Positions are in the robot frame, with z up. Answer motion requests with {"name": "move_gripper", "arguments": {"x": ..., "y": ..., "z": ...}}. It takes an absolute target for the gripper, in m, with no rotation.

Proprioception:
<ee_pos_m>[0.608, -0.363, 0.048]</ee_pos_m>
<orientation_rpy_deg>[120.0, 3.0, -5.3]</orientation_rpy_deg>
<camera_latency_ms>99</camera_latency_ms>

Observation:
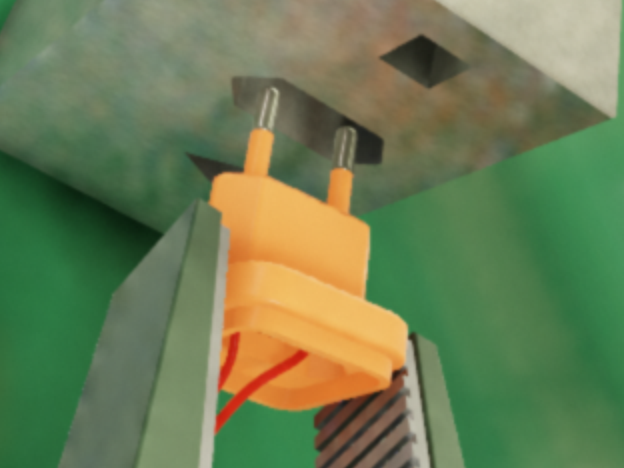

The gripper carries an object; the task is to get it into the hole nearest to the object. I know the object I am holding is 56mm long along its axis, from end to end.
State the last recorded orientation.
[120.0, 3.0, -5.3]
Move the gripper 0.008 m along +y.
{"name": "move_gripper", "arguments": {"x": 0.608, "y": -0.355, "z": 0.048}}
